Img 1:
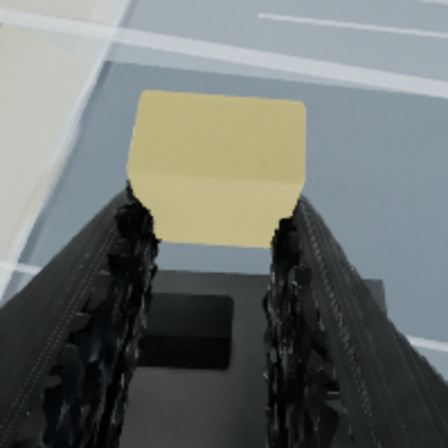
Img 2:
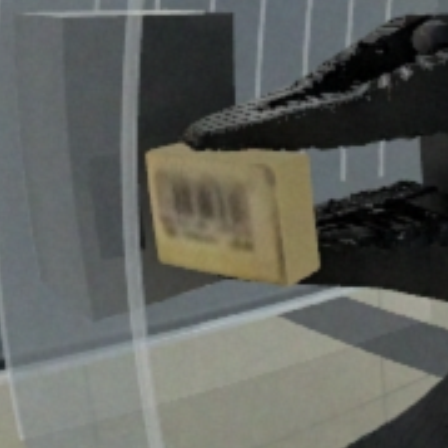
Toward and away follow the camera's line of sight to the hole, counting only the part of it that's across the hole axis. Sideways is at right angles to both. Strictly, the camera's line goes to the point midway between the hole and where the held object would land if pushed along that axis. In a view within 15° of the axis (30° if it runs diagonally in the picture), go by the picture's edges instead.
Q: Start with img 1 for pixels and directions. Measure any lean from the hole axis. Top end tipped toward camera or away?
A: toward
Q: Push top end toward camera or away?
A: away
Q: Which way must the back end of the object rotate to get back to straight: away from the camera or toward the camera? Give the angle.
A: Away from the camera, 15.4°
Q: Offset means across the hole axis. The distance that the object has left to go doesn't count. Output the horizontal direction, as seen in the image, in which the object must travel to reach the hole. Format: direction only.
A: left
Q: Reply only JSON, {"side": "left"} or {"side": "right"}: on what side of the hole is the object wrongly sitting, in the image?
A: {"side": "right"}
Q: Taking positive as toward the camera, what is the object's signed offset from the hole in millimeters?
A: -3.0 mm
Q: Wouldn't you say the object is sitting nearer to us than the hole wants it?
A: No
